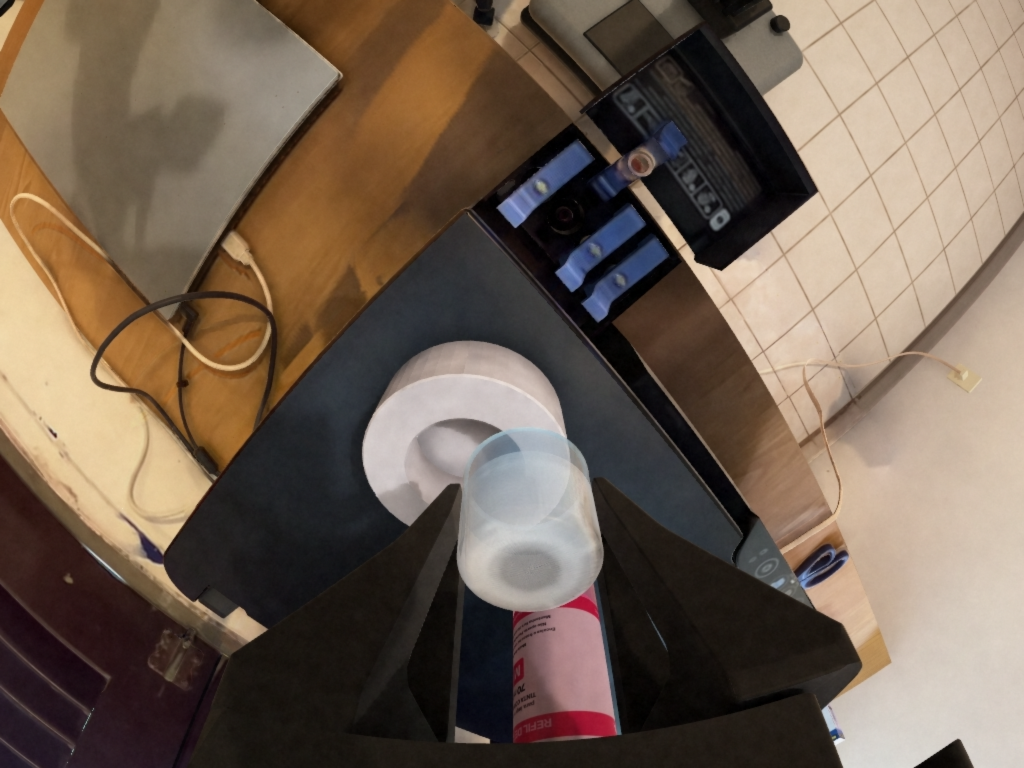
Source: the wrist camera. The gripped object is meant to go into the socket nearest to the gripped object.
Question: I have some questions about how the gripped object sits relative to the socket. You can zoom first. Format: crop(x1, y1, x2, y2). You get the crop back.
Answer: crop(310, 240, 730, 660)
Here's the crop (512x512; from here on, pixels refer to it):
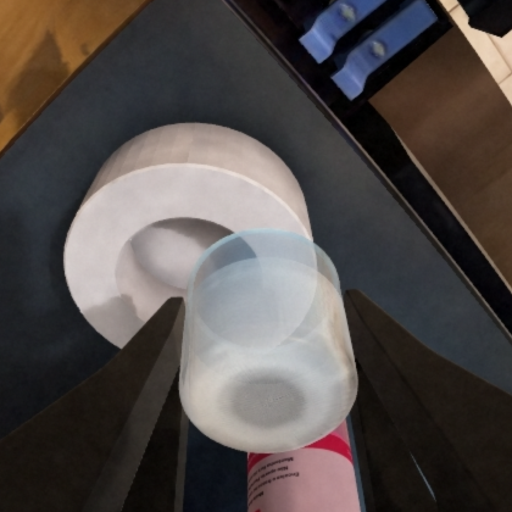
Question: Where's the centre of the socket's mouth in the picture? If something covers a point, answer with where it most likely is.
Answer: (188, 281)
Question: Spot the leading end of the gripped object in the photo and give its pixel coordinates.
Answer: (263, 294)
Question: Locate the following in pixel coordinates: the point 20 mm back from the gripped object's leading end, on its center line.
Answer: (266, 350)
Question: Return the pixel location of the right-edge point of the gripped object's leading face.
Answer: (338, 297)
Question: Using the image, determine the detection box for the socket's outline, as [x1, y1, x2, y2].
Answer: [115, 217, 263, 336]
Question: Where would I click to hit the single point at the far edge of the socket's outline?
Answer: (188, 336)
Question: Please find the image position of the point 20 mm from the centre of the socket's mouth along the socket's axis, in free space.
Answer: (181, 333)
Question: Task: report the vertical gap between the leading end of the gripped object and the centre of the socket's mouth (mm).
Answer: 14.0
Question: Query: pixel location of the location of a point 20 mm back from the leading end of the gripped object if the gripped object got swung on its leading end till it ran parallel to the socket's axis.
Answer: (266, 355)
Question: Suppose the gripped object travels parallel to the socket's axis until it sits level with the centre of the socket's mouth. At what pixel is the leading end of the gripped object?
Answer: (261, 260)
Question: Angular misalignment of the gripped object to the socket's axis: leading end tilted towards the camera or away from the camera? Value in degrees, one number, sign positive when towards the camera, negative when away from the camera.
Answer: -4
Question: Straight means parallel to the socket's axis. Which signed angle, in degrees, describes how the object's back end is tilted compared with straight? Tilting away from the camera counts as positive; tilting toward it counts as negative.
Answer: -4°
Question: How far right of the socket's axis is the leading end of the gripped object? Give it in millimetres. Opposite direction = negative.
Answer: 18.4
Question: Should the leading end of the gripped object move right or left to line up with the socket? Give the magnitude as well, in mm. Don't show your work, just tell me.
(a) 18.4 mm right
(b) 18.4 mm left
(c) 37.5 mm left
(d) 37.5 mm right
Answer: b
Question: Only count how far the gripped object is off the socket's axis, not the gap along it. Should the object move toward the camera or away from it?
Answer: away
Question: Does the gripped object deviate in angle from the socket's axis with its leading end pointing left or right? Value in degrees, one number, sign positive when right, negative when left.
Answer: 0
